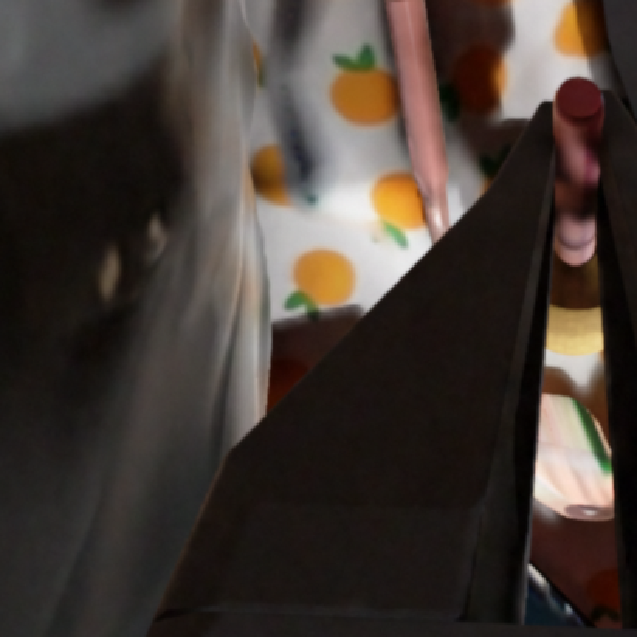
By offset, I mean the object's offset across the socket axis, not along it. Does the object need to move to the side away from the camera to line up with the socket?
Yes
